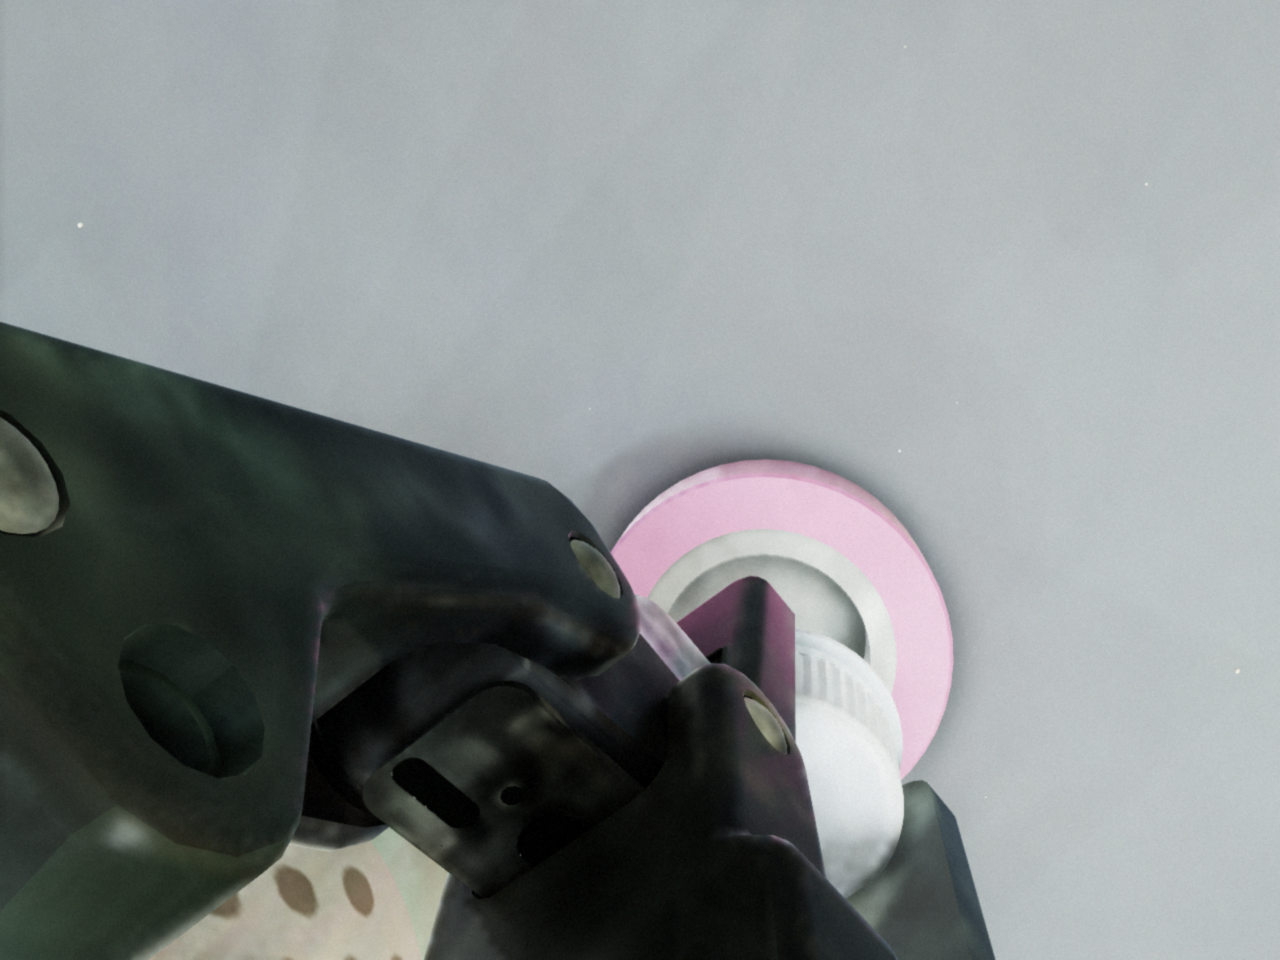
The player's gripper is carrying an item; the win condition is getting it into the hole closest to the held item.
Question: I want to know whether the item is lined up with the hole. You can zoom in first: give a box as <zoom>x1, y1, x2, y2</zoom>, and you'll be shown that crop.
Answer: <zoom>470, 400, 980, 910</zoom>
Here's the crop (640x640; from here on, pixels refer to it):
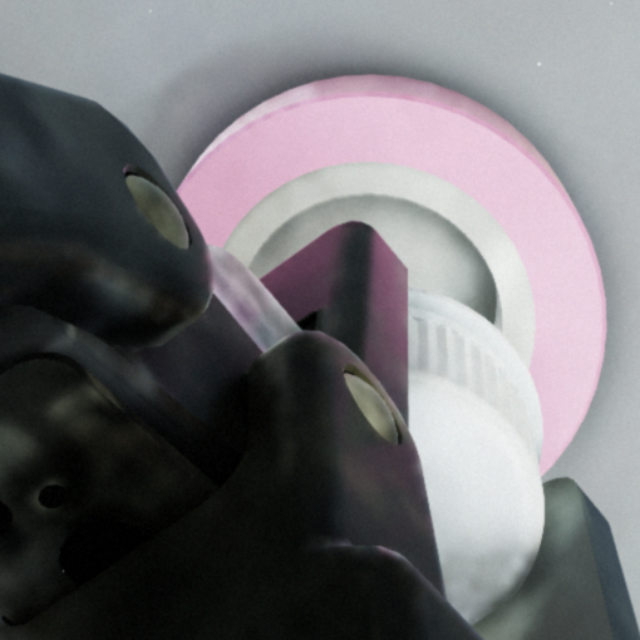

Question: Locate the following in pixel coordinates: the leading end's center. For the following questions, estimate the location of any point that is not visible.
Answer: [387, 424]

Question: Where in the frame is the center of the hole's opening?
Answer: [368, 323]

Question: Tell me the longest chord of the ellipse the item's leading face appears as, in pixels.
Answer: 306

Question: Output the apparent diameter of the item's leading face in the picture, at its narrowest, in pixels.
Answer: 274

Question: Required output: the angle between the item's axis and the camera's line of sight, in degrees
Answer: 26.8

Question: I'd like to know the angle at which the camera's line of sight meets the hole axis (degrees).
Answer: 15.9

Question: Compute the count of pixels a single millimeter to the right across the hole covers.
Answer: 9.1

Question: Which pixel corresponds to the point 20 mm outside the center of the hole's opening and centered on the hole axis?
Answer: [365, 379]

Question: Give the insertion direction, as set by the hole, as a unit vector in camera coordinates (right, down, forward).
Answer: [0.11, -0.14, 0.98]

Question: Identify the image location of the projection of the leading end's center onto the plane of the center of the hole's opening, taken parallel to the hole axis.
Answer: [387, 325]

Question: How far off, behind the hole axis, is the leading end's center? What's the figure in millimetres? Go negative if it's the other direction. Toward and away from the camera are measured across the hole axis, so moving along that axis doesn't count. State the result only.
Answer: 0.1

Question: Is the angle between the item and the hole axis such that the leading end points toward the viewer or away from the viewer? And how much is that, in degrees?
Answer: 7.4° toward

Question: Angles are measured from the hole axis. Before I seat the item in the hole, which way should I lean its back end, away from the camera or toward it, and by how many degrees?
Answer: Toward the camera, by 7.4 degrees.
